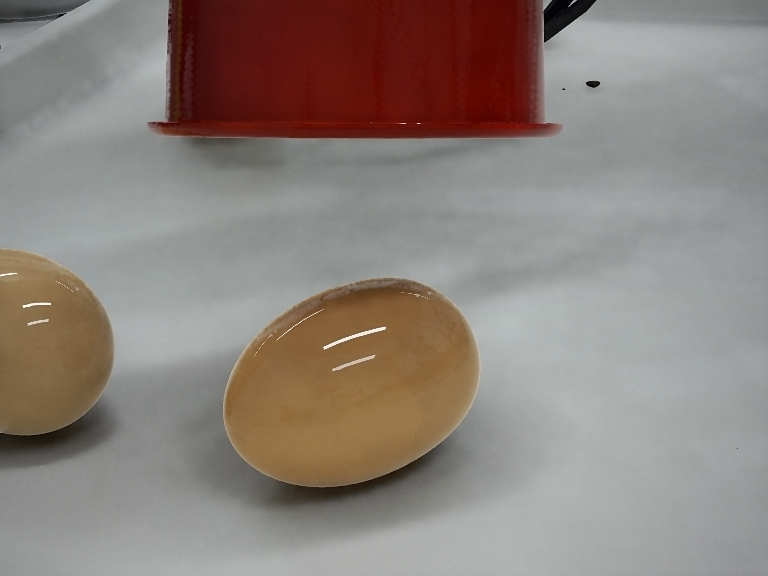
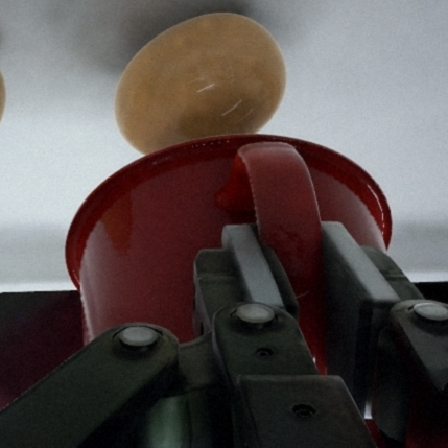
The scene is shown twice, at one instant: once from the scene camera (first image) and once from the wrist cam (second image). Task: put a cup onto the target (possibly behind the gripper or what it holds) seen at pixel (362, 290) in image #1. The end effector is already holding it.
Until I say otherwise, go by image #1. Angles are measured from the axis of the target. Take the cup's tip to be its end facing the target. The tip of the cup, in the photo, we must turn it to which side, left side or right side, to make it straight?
right

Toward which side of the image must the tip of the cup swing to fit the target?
Right

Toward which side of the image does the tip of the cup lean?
Left

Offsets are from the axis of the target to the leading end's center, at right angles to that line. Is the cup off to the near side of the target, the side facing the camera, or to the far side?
far

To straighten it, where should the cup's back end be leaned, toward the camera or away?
It should be leaned toward the camera.

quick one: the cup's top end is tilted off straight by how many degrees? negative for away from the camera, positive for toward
-15.6°

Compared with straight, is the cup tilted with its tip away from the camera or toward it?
It's tilted with its tip toward the camera.
